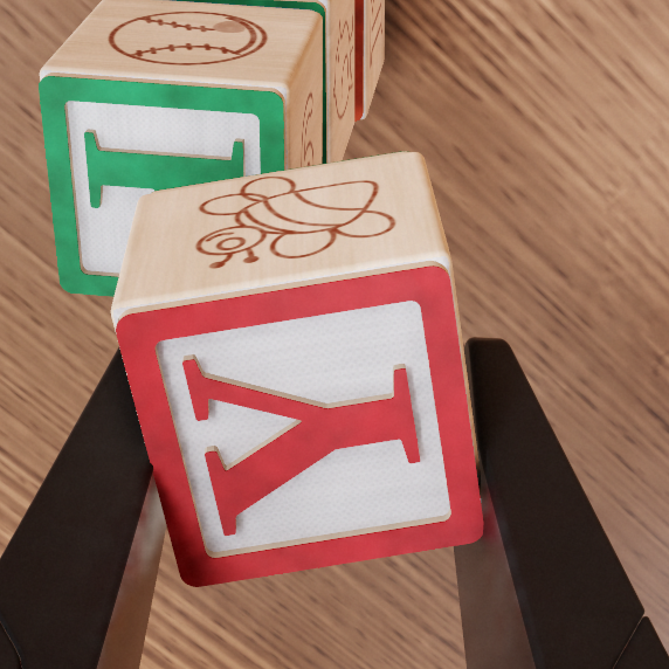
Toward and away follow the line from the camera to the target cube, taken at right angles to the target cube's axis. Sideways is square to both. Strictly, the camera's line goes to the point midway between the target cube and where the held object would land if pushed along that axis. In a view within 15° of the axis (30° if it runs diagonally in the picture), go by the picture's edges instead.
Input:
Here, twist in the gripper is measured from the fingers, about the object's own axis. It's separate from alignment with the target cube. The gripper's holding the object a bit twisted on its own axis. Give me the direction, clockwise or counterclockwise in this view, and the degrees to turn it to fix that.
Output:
Clockwise, 13°
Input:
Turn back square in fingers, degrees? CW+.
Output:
+13°
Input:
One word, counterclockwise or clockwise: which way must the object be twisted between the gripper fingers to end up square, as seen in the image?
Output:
clockwise
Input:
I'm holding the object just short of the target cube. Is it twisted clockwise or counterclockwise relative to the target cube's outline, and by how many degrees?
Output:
Counterclockwise, 10 degrees.
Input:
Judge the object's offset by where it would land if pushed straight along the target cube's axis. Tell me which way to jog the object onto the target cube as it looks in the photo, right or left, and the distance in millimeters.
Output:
Left, 18.5 millimeters
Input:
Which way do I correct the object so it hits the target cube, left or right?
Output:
left
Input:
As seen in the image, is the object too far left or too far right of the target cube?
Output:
Too far right
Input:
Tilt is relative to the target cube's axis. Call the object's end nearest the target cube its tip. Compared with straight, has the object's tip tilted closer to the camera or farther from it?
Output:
Farther from the camera.
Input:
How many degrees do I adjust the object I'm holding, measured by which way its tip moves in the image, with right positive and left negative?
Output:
7°
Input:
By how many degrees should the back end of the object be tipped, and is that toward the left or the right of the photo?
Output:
7°, toward the left.
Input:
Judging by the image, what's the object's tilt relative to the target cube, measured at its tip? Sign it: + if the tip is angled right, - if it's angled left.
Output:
-7°
